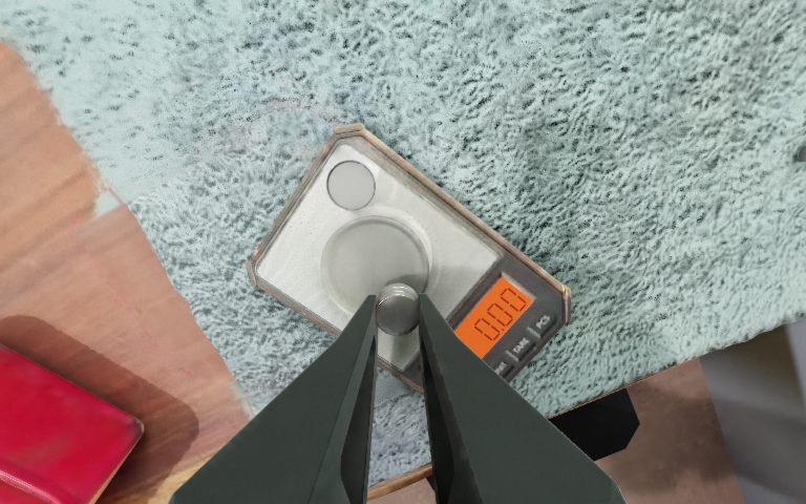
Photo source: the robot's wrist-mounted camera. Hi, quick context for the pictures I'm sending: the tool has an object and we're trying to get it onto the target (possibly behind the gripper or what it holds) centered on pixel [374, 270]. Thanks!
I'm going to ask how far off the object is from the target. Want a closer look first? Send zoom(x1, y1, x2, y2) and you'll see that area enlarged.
zoom(240, 140, 510, 410)
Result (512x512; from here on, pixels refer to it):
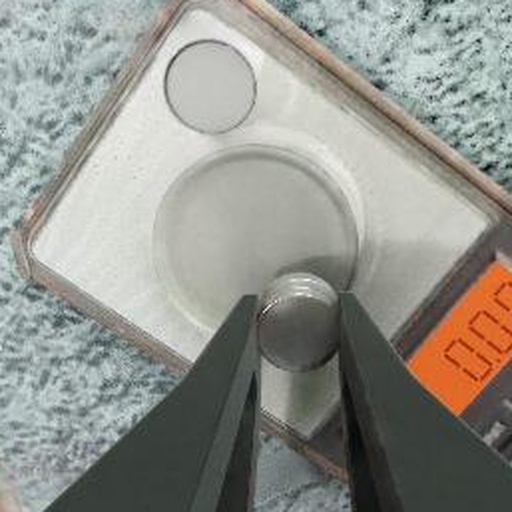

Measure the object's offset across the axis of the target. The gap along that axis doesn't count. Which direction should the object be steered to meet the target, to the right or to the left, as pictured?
It should be steered to the left.

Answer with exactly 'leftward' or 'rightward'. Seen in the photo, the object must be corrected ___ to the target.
leftward

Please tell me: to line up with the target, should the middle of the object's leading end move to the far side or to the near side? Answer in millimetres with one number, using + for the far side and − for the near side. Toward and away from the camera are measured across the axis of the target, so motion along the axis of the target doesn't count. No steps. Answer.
-9.1

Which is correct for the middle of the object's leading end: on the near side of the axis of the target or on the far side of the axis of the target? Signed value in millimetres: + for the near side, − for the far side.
-9.1

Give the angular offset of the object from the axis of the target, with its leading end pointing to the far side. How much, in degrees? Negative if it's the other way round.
-3.5

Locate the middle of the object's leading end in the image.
(299, 309)

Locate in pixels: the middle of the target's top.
(255, 248)

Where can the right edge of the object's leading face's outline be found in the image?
(338, 314)

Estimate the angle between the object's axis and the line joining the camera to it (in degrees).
26.1

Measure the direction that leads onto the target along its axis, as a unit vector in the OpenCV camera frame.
[-0.01, -0.22, 0.98]

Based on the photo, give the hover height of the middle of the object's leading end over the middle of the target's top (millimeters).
8.9

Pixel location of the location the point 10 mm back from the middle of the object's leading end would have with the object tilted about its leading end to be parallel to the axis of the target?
(298, 329)

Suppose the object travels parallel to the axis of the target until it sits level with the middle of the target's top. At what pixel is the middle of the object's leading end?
(299, 293)

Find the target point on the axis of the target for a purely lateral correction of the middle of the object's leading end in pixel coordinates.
(251, 260)
